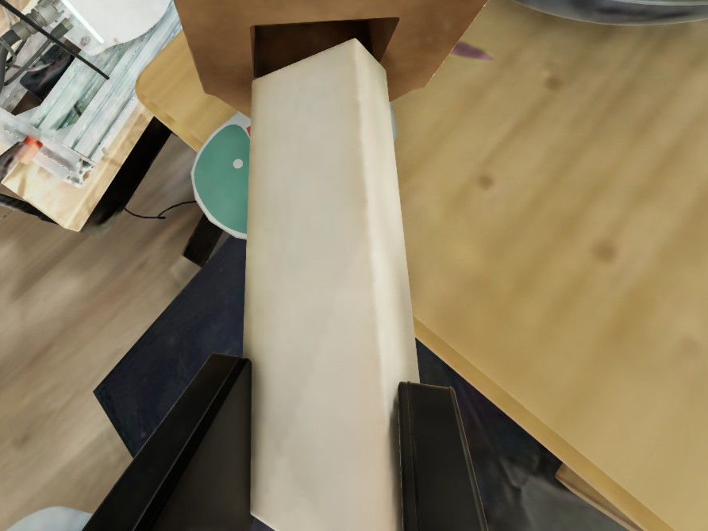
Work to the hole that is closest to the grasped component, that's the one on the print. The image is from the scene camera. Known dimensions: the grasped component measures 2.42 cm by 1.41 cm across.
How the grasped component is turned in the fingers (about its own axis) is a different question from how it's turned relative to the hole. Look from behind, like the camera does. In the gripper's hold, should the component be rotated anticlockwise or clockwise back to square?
It should be rotated clockwise by 18 degrees.
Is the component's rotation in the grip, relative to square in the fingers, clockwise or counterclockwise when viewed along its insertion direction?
Counterclockwise
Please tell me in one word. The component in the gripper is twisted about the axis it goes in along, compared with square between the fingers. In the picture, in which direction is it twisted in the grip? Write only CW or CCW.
CCW
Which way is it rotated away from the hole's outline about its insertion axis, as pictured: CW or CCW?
CCW
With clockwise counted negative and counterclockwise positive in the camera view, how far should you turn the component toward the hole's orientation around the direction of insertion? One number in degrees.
-36°
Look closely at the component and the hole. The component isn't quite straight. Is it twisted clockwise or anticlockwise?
anticlockwise
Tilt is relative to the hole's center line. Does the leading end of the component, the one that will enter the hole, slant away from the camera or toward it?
toward
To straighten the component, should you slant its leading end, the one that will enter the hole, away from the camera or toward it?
away
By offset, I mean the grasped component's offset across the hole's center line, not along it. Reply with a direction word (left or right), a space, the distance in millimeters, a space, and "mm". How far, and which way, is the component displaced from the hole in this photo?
left 1 mm
